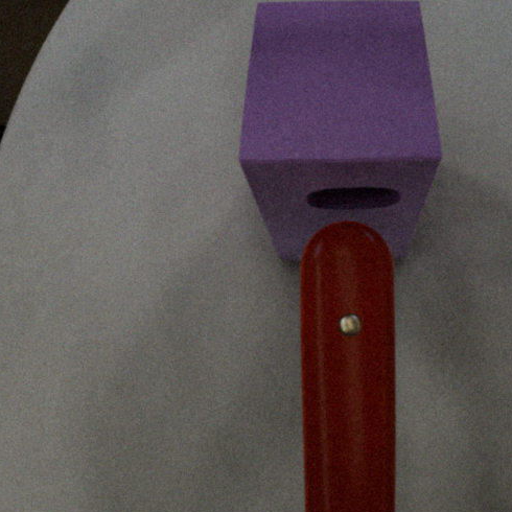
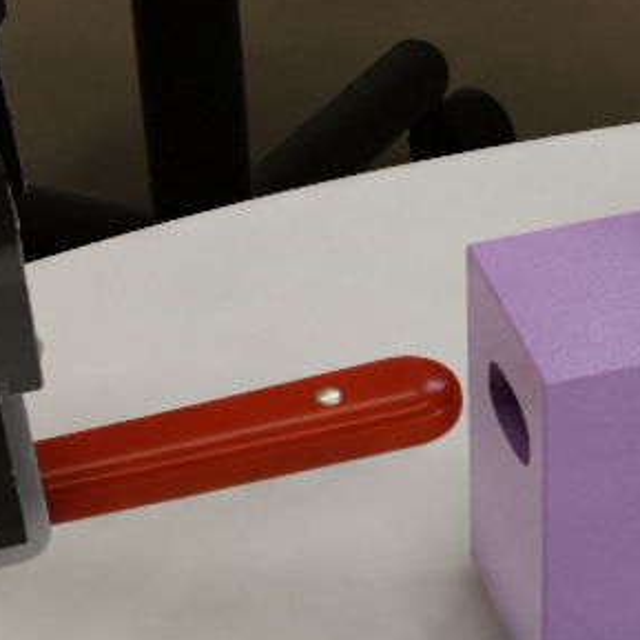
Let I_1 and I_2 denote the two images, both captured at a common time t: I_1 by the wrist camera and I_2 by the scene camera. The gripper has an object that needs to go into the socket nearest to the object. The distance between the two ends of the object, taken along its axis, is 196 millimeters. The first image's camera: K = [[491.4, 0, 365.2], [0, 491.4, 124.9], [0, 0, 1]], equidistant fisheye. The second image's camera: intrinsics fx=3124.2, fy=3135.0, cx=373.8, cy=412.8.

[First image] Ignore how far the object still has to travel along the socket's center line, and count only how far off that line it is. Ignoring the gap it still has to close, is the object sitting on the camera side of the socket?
Yes

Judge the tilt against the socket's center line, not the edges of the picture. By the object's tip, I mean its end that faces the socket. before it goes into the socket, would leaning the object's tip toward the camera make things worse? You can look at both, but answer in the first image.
yes

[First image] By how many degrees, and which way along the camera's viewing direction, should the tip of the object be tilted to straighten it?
3.9° away from the camera

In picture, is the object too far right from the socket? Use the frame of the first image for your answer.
No

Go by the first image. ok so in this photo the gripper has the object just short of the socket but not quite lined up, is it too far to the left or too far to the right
too far to the left

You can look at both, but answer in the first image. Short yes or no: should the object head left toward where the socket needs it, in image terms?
No
